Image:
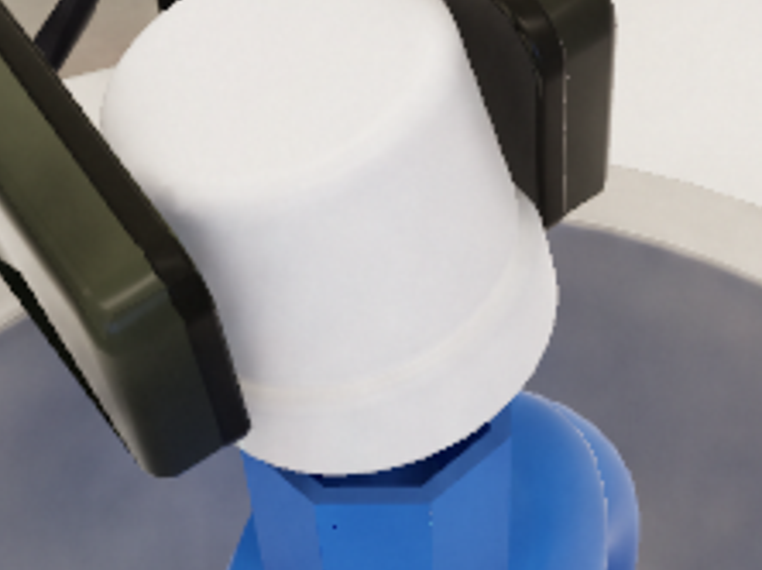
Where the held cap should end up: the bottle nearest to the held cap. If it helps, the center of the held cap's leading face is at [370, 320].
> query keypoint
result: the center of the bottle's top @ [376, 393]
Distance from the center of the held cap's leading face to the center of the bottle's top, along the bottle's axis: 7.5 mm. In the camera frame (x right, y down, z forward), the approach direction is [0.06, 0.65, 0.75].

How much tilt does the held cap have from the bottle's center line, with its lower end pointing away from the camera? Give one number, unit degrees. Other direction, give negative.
+1
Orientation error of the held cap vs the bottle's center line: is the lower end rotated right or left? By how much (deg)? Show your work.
Lower end at [370, 320]
20 mm back along its center line: [284, 103]
If it were straight, that would be at [352, 89]
The difference has a component of 68.8 px left
At about 17.21 px/mm, that's 68.8 / 17.21 = 4.0 mm
Its top leans asin(4.0 / 20) = 12° that way, so its lower end points right
Answer: Right, 12°
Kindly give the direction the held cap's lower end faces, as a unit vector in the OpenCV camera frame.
[0.26, 0.62, 0.74]
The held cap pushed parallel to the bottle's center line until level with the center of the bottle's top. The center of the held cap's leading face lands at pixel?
[375, 392]
